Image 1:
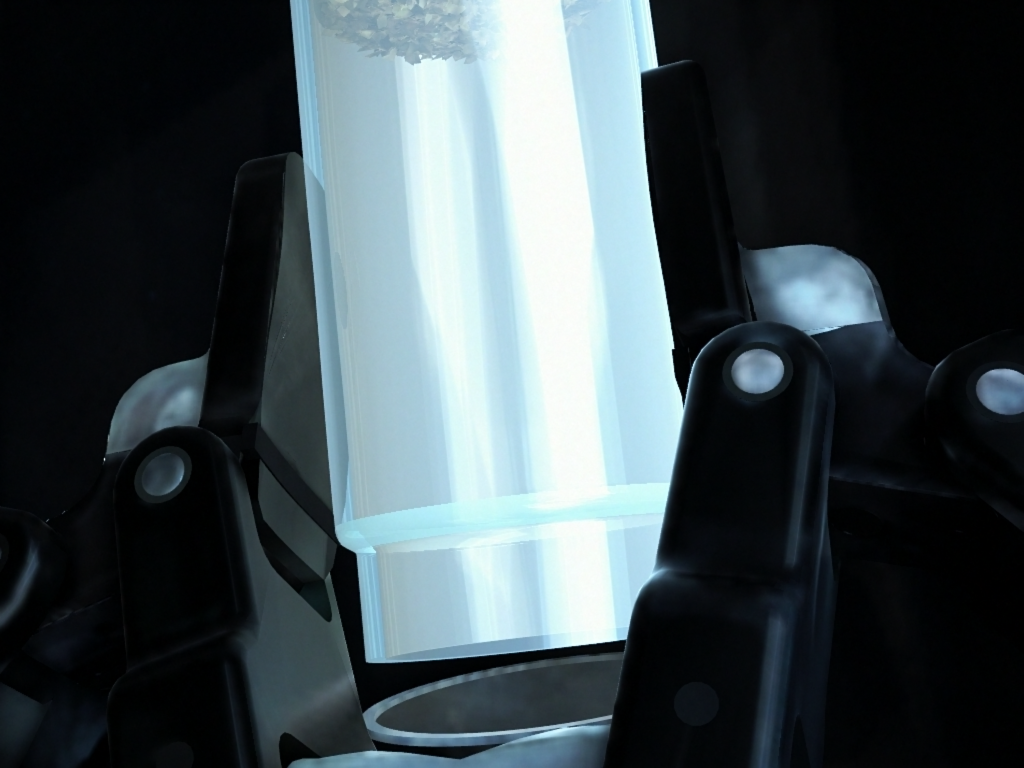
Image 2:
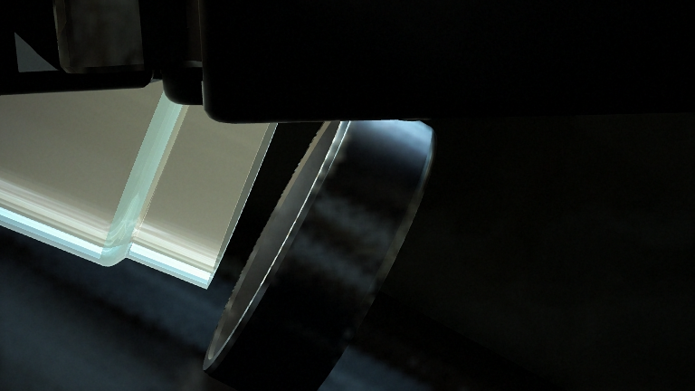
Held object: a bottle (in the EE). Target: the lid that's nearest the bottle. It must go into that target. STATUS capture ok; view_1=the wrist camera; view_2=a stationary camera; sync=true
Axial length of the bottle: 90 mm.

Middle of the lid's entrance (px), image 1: (547, 690)
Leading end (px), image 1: (540, 642)
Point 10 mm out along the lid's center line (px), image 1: (534, 604)
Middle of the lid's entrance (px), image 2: (277, 228)
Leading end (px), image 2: (259, 159)
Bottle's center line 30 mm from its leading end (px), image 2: (54, 75)
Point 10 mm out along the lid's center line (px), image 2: (213, 194)
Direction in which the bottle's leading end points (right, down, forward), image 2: [0.92, 0.38, 0.09]
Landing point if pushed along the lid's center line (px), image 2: (301, 181)
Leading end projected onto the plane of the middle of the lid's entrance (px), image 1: (548, 702)

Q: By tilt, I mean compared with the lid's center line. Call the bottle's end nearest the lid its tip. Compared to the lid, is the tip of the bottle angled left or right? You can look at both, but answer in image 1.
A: Left.

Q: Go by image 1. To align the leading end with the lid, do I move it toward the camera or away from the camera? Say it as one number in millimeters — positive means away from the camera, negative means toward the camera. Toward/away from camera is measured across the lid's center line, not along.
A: 7

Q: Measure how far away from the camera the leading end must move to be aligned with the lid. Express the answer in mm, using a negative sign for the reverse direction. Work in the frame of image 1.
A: 7

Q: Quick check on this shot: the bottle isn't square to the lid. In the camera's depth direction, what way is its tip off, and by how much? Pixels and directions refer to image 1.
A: Toward the camera, 6°

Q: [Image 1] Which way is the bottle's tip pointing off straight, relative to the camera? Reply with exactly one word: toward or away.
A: toward

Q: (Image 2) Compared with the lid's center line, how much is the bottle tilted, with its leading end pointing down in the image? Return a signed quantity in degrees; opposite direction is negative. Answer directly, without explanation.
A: -6

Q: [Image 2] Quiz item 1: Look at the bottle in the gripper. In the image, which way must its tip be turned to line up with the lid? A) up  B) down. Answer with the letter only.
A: B

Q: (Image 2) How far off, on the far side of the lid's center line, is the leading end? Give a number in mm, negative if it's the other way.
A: 1

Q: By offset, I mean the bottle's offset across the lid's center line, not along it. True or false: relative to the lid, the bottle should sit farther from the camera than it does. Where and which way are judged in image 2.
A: False
